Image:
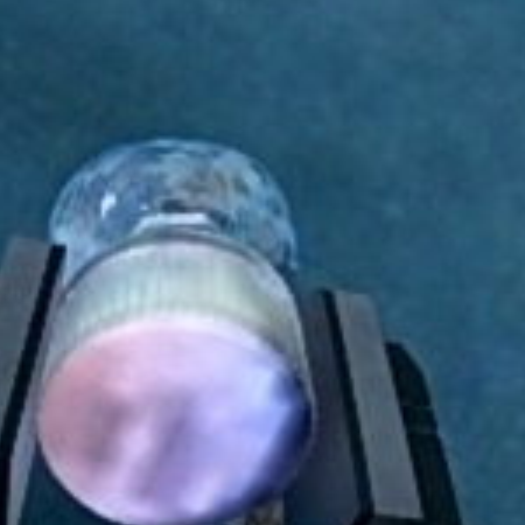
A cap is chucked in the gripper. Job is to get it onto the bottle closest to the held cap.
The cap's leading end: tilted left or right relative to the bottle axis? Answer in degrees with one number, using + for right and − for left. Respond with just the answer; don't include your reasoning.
2.0
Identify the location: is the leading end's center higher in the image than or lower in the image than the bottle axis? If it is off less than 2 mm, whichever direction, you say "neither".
neither
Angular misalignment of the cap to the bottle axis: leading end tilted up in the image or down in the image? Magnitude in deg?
up, 18.1°
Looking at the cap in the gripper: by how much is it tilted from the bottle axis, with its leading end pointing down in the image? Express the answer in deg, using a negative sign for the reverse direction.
-18.1
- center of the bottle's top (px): [182, 299]
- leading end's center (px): [176, 340]
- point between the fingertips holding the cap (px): [178, 352]
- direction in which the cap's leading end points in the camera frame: [0.07, -0.57, 0.82]
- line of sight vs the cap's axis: 32.0°
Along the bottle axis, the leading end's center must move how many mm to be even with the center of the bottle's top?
Hard to tell when looking along the axis: about 19 to 34 mm. A side view would settle it.
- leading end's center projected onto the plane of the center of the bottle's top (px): [167, 296]
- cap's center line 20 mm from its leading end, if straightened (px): [184, 386]
